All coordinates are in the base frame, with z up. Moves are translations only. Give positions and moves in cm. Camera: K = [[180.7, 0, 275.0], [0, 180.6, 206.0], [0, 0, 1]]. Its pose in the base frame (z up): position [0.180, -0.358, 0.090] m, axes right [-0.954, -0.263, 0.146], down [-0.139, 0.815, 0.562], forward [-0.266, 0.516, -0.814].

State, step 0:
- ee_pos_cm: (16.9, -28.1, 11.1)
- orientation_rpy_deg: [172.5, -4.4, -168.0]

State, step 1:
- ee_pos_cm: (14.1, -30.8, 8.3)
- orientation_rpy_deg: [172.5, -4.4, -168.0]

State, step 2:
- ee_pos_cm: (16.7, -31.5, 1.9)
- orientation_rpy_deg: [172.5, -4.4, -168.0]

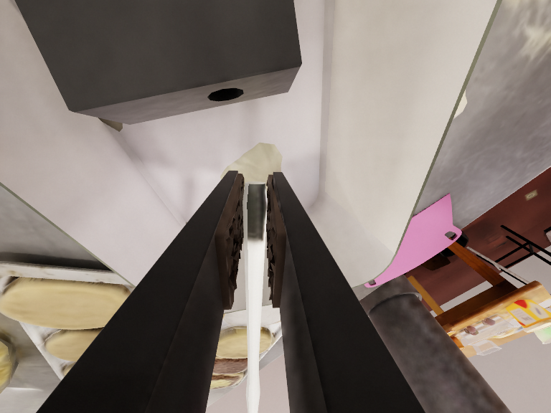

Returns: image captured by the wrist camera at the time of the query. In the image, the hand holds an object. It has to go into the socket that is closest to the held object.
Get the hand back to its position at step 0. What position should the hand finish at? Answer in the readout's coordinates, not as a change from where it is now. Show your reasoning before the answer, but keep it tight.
Now at (16.7, -31.5, 1.9)
Move by (0.2, 3.4, 9.2)
x: 16.7 + 0.2 = 16.9
y: -31.5 + 3.4 = -28.1
z: 1.9 + 9.2 = 11.1
So: (16.9, -28.1, 11.1)

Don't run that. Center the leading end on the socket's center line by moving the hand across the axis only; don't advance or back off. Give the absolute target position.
(17.0, -31.4, 2.1)
